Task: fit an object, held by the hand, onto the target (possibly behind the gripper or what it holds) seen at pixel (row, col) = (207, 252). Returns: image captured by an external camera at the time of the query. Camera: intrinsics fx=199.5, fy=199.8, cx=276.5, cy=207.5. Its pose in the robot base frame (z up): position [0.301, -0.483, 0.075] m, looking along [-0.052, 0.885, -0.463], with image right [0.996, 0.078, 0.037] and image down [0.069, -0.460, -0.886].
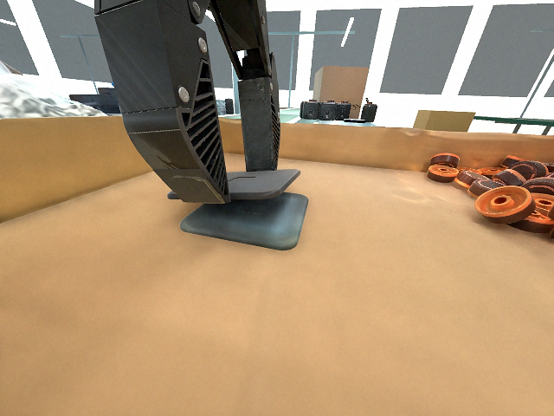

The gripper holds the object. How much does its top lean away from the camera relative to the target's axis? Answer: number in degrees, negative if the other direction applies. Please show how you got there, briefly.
If it were straight, the object would be seen about 69° from end-on
It's seen about 79° from end-on
Its top leans 79 - 69 = 10° farther from the camera, so its lower end points closer to the camera
Final answer: 10
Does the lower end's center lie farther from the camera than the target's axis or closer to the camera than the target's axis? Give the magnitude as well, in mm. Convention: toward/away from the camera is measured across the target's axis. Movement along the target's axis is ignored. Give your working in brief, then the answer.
Lower end at [242, 183], target at [252, 207]
Gap along the axis ≈ 14.3 mm
Pushed straight on, it lands at [243, 201]
Its miss has a component of 5.9 px farther from the camera
Scale that way ≈ 0.61 px/mm
Offset = 5.9 / 0.61 = 9.7 mm
Final answer: Farther, 9.7 mm
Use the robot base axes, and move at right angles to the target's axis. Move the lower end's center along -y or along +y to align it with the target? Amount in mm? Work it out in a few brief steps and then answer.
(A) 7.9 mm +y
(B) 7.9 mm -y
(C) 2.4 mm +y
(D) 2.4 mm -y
Move right ≈ 6.9 mm, along [0.98, 0.22, 0.00]
Move farther from the camera ≈ -9.6 mm, along [-0.22, 0.98, 0.00]
y: 6.9 × 0.22 + -9.6 × 0.98 = -7.9 mm
Final answer: B
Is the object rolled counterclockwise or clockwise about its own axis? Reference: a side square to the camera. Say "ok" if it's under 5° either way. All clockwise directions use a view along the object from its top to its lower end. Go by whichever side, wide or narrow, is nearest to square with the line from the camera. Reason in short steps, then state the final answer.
Across its lower end, its midline runs from [199, 184] to [292, 182]
Square to the camera, that would run from [188, 190] to [292, 176]
So it's rolled about 28° clockwise
Final answer: Clockwise
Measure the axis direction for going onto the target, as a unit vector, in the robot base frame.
[0.00, 0.00, -1.00]
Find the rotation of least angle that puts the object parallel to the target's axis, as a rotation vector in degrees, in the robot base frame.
[7, 8, 0]
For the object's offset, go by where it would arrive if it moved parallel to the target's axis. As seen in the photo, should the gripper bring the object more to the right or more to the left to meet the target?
It should bring it more to the right.
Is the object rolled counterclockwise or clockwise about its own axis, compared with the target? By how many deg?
Clockwise, 3°
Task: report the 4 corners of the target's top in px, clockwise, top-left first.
[171, 225], [228, 183], [309, 194], [295, 248]
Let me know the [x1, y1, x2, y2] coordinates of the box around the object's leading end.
[160, 171, 302, 199]
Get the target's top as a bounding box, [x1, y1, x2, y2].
[171, 183, 309, 248]
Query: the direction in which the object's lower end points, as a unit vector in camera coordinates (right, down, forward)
[0.10, 0.94, 0.33]
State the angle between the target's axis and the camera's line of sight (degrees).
63°
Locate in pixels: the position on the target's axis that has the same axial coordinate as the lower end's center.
[252, 188]
